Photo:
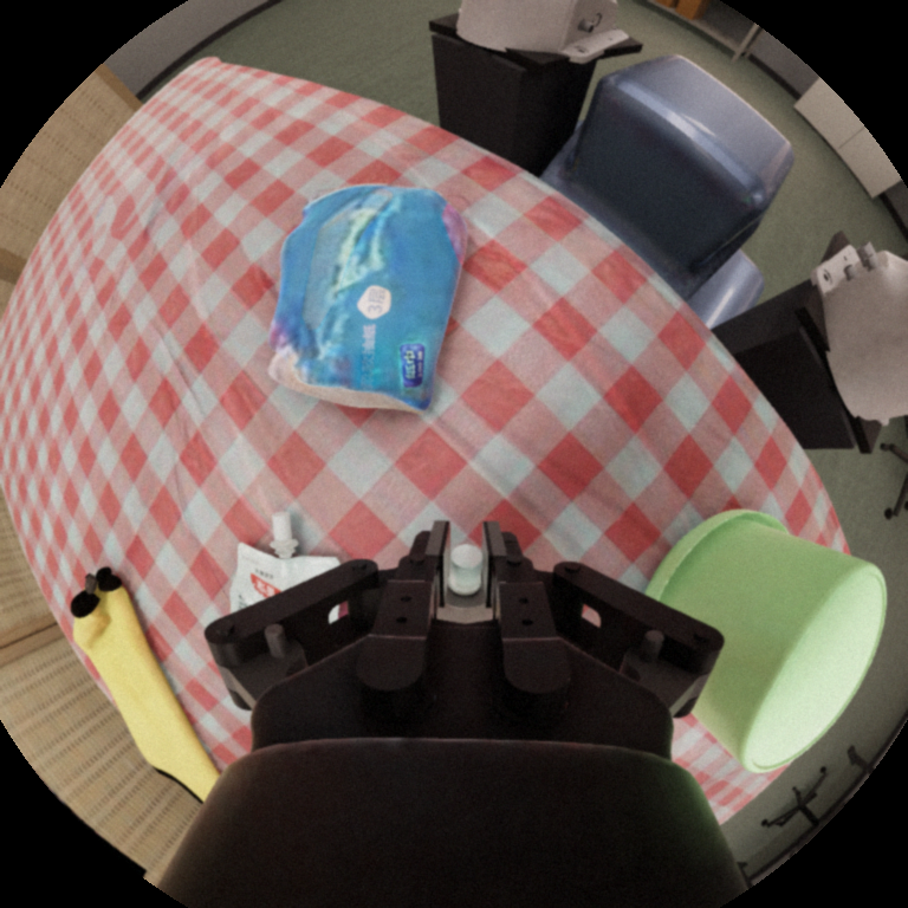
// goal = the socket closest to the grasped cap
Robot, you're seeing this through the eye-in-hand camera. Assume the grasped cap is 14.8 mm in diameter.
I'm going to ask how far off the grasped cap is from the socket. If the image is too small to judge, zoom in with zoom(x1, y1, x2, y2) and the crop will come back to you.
zoom(430, 510, 550, 630)
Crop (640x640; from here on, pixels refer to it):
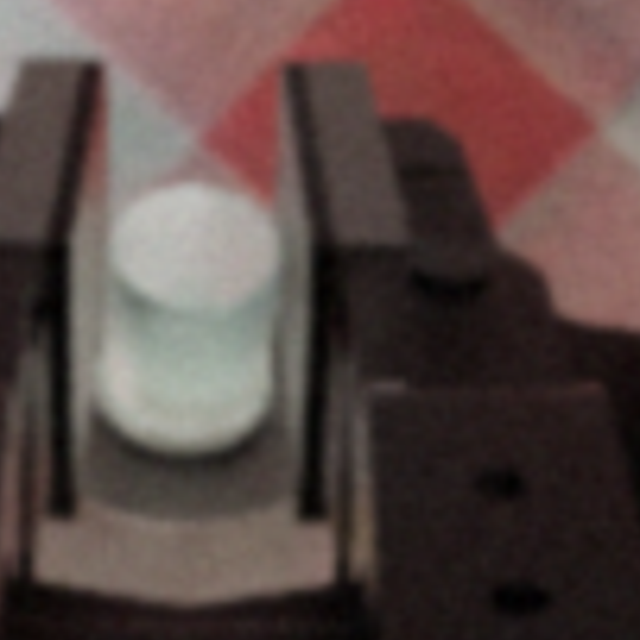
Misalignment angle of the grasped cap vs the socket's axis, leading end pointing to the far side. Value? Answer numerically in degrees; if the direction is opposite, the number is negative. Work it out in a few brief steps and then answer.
Leading end at (183, 386)
10 mm back along its center line: (189, 314)
If it were straight, that would be at (187, 303)
The difference has a component of 9.9 px to the near side
At about 8.2 px/mm, that's 9.9 / 8.2 = 1.2 mm
Its back end leans asin(1.2 / 10) = 7° that way, so its leading end points to the far side
Final answer: 7
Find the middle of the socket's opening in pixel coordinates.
(186, 399)
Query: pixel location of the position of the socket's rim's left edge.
(93, 395)
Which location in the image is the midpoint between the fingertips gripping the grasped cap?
(191, 202)
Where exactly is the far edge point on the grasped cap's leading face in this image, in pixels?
(186, 320)
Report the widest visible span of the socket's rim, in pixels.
187 px
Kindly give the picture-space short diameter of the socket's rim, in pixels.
130 px
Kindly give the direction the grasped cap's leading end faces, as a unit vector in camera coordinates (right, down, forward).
[-0.03, 0.84, 0.54]
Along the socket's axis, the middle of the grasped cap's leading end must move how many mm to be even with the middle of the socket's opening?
1.0 mm
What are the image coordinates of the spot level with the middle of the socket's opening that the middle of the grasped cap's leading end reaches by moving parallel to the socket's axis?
(183, 394)
